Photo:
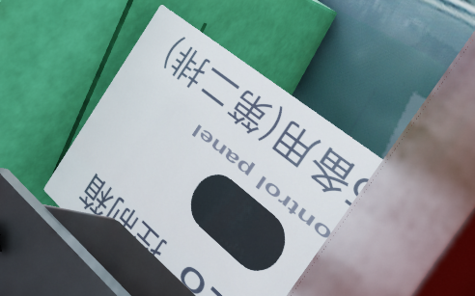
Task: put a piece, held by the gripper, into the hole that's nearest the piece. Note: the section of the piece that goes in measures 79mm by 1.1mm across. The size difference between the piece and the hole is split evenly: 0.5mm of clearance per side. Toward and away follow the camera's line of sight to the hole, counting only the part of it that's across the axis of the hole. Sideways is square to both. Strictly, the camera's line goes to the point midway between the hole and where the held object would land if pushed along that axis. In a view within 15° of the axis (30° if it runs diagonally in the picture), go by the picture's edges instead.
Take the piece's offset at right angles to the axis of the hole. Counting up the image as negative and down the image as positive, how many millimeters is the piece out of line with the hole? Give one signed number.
-2.8 mm
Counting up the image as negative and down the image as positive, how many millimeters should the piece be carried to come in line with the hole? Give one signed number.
+2.8 mm
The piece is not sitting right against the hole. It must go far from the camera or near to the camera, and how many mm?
Far from the camera, by 5.1 mm.
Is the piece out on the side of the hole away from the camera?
No
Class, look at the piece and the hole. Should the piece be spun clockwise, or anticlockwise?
anticlockwise
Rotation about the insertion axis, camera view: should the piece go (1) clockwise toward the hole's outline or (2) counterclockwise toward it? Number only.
2
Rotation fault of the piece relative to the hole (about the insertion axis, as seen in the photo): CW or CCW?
CW
